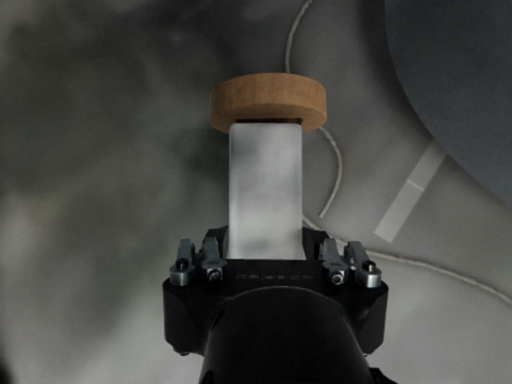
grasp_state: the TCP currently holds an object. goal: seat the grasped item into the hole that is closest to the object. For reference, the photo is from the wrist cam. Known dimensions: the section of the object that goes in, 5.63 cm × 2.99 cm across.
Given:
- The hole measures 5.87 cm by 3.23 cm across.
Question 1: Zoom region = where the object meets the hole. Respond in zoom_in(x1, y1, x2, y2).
zoom_in(150, 60, 400, 310)
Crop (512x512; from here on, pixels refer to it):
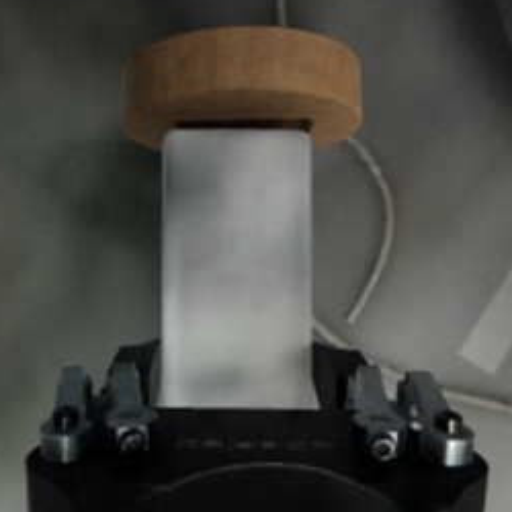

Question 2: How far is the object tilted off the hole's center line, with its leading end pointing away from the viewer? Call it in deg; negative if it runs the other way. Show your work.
If it were straight, the object would be seen about 74° from end-on
It's seen about 75° from end-on
Its back end leans 75 - 74 = 1° away from the viewer, so its leading end points toward the viewer
Answer: -1

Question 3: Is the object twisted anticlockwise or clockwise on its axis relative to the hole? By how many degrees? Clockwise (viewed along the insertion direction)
1° clockwise

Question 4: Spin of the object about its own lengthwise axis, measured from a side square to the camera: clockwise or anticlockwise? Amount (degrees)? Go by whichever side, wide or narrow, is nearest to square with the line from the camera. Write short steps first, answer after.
Across its leading end, its midline runs from (168, 136) to (304, 137)
Square to the camera, that would run from (168, 137) to (304, 136)
So it's rolled about 2° clockwise
Answer: 2° clockwise

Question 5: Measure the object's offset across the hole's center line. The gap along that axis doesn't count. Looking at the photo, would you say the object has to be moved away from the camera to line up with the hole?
Yes

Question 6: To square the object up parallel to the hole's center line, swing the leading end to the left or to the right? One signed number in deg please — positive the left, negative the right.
1

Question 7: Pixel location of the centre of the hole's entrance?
(241, 131)

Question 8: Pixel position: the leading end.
(236, 136)

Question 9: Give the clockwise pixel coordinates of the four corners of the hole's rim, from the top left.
(168, 121), (316, 117), (305, 140), (175, 142)

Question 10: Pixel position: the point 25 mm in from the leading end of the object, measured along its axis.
(236, 200)

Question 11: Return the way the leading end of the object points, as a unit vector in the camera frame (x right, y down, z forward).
[0.01, -1.00, 0.03]

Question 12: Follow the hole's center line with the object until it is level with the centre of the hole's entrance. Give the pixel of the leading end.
(236, 118)

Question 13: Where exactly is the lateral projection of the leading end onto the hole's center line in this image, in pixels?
(241, 148)
